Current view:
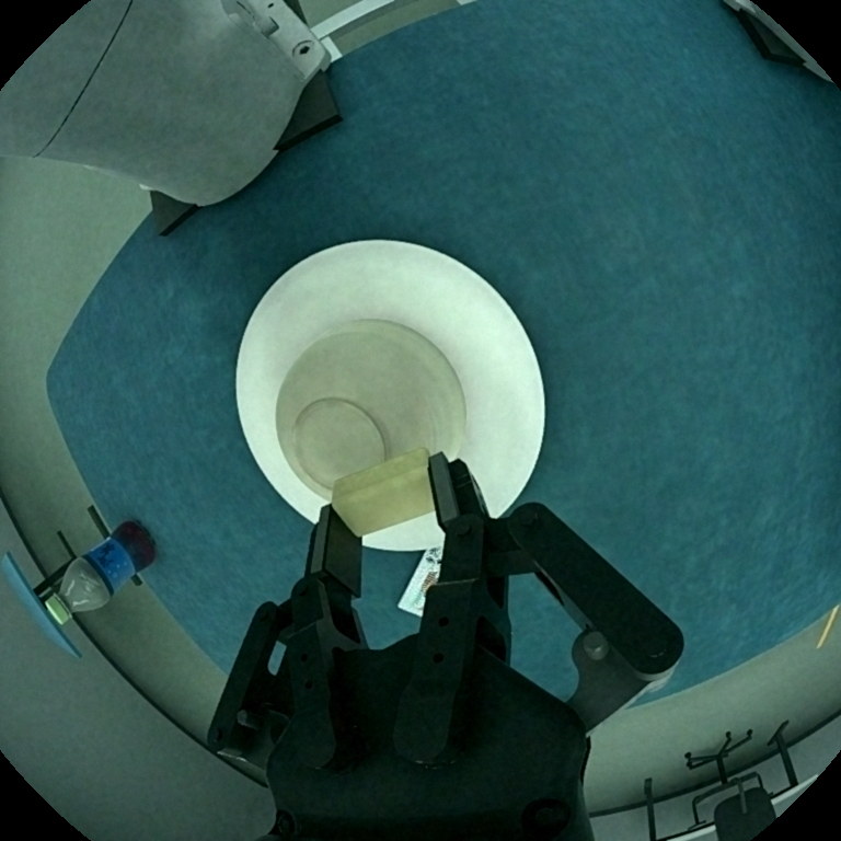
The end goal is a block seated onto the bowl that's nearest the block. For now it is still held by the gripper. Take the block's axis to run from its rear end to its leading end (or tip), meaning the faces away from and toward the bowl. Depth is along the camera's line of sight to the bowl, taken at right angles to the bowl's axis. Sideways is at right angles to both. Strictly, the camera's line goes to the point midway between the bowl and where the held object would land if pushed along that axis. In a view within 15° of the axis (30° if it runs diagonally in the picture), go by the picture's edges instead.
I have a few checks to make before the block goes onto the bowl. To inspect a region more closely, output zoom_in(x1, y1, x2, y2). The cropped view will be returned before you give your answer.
zoom_in(180, 270, 610, 700)
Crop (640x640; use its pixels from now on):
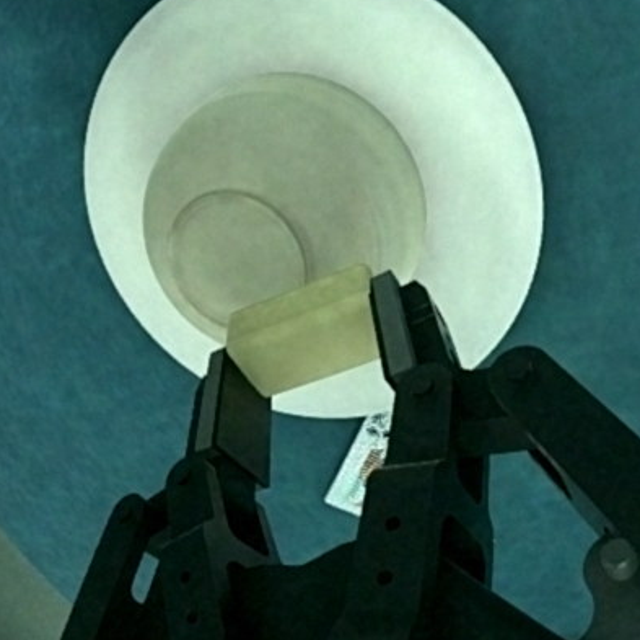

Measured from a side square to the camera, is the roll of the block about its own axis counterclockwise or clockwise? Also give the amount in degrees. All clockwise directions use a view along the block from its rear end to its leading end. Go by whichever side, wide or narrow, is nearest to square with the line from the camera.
20.6 deg counterclockwise

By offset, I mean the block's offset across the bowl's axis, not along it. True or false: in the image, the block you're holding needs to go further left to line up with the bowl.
True

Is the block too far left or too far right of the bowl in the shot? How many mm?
Right, 27.4 mm

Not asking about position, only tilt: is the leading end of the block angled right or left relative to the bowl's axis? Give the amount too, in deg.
24.5 deg left

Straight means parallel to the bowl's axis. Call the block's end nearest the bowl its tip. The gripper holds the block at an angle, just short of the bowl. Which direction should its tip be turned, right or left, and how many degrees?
Right, 24.5 degrees

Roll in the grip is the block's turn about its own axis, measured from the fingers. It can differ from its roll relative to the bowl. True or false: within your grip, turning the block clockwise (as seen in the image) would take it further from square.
True

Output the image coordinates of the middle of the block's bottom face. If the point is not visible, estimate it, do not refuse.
[310, 314]

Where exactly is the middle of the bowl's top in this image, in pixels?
[233, 265]

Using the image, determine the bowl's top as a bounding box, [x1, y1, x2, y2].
[167, 191, 306, 331]

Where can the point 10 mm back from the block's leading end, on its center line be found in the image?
[312, 339]

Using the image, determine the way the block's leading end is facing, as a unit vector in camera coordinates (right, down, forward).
[-0.13, -0.56, 0.82]

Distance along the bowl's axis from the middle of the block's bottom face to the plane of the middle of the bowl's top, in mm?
18.8 mm

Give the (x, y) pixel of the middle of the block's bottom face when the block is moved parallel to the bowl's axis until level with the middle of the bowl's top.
[326, 286]

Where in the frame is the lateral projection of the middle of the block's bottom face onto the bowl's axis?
[208, 290]

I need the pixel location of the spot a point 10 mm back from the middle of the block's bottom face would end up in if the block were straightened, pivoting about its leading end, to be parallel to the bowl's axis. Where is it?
[300, 331]

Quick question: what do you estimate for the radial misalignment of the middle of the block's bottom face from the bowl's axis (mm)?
31.6
